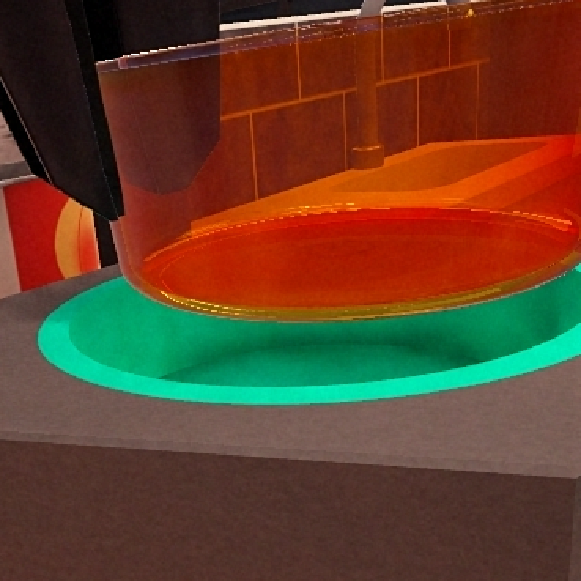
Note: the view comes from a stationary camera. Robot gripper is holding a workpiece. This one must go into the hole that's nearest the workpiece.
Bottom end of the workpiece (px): x=339, y=260
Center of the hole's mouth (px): x=308, y=296
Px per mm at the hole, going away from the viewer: 1.6
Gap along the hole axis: 3.2 mm
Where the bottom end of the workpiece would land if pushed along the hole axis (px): x=339, y=277

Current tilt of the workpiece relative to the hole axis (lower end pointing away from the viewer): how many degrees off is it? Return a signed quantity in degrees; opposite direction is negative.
1

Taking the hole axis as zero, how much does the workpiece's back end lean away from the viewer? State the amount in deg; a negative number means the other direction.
-1

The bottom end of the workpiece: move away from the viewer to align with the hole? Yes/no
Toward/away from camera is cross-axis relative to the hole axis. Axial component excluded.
No

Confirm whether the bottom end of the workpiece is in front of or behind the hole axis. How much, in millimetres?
10.9 mm behind
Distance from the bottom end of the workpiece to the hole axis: 12.2 mm
